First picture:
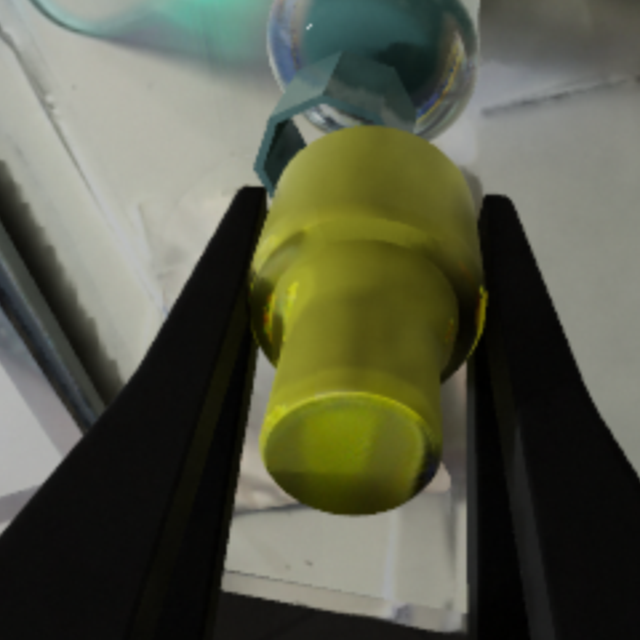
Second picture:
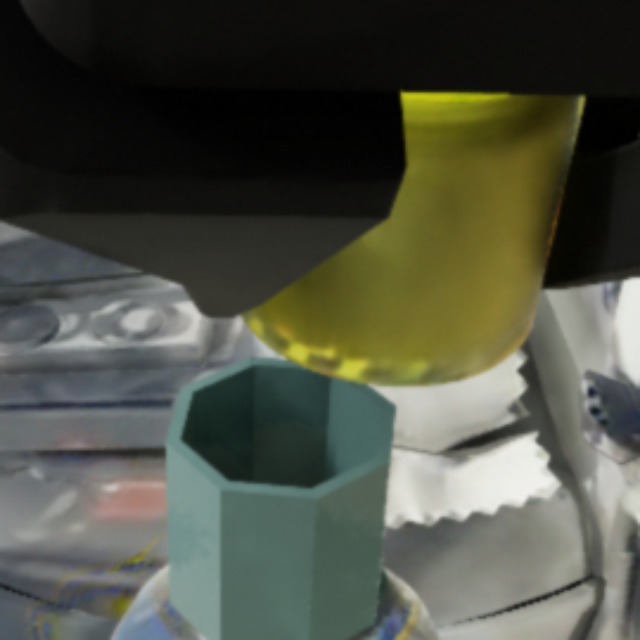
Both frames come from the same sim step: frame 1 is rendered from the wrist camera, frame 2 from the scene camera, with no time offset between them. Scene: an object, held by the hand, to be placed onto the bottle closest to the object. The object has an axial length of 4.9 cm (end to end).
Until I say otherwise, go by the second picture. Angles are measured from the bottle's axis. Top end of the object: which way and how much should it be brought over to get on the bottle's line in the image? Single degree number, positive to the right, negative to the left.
-4°
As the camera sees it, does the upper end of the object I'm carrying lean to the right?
Yes
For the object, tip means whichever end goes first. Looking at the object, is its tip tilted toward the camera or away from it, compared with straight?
toward
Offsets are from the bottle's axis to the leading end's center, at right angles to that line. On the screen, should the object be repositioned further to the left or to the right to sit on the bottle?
It should be repositioned further to the left.
